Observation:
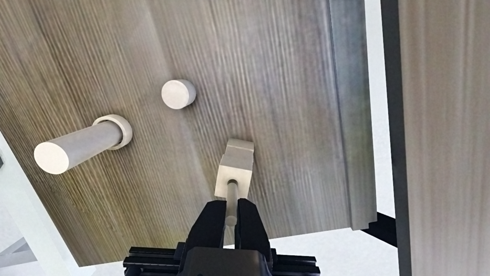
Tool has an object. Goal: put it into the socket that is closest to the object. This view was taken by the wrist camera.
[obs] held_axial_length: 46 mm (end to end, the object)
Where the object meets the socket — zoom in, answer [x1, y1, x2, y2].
[200, 140, 300, 240]
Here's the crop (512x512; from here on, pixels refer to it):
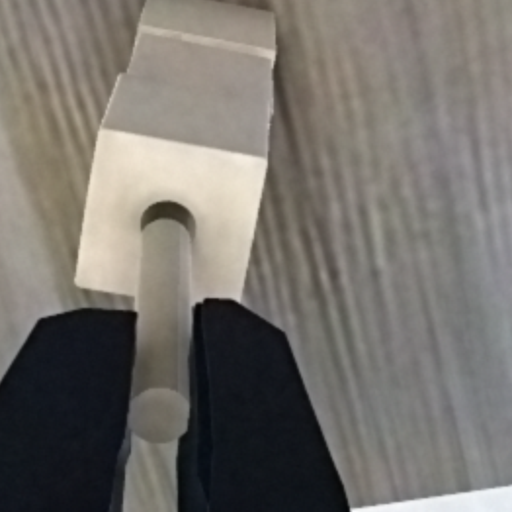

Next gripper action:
Tilt the object's tail end 4° left, pivoting on its leading end. Move the object 2.0 mm towards the camera. Then push it straight in.
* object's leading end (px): (164, 240)
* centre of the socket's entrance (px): (168, 226)
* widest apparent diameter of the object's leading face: 51 px
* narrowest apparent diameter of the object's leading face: 46 px
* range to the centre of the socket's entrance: 19.1 cm
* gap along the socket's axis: 1.2 mm
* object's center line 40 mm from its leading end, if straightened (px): (139, 391)
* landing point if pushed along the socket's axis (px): (165, 237)
